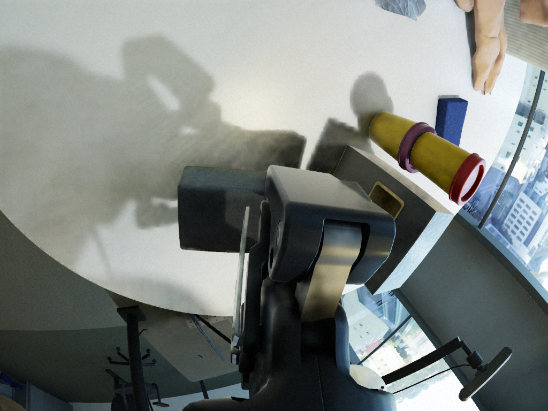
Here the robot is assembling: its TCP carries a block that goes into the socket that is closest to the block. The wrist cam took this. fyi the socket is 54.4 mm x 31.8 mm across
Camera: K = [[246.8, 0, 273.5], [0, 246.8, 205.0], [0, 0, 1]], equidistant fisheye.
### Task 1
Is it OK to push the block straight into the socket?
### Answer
No. Swing the block's tail end 17 degrees towards the camera, pivoting on its leading end. Then push it straight in.
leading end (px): (354, 218)
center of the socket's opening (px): (372, 220)
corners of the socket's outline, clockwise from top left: (376, 183), (402, 204), (367, 257), (347, 233)
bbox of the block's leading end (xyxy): [337, 181, 374, 254]
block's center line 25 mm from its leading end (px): (324, 216)
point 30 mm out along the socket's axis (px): (349, 218)
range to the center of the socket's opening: 21.2 cm
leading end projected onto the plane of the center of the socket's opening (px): (373, 220)
